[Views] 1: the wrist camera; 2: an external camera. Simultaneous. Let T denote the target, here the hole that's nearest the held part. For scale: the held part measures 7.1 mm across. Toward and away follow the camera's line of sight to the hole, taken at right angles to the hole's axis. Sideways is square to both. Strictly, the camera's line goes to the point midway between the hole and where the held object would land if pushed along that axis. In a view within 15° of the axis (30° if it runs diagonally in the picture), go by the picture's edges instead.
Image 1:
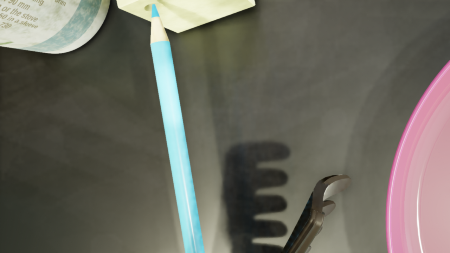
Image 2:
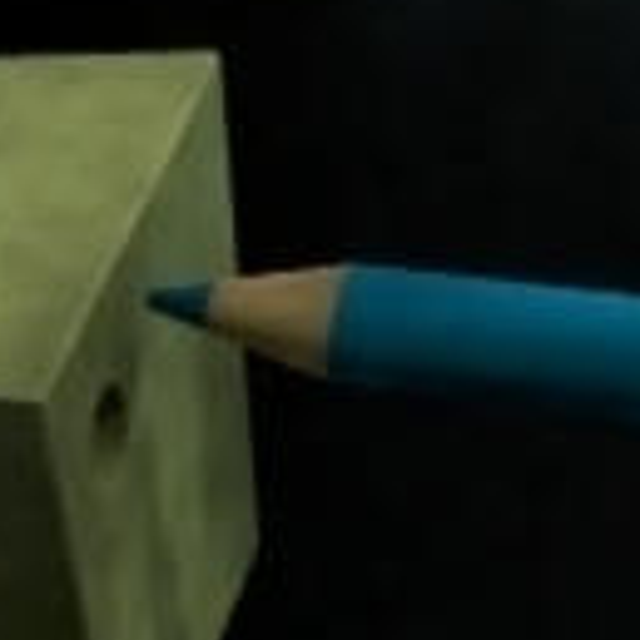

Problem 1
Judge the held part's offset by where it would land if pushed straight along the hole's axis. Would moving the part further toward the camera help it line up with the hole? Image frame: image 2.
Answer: No
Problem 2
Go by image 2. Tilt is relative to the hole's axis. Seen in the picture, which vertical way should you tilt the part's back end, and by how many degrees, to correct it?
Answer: Up, 5°
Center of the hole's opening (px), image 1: (153, 7)
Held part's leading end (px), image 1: (153, 3)
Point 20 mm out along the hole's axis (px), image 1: (164, 56)
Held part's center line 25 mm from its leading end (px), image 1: (164, 71)
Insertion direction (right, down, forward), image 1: [-0.22, -0.98, 0.05]
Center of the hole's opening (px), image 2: (109, 437)
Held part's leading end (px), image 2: (146, 298)
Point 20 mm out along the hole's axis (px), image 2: (375, 454)
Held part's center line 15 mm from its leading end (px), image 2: (350, 324)
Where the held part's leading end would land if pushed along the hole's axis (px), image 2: (112, 297)
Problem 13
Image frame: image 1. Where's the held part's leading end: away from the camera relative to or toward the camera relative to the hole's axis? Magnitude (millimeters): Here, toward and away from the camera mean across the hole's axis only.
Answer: Toward, 9 mm
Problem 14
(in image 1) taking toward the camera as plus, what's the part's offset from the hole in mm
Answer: +9 mm
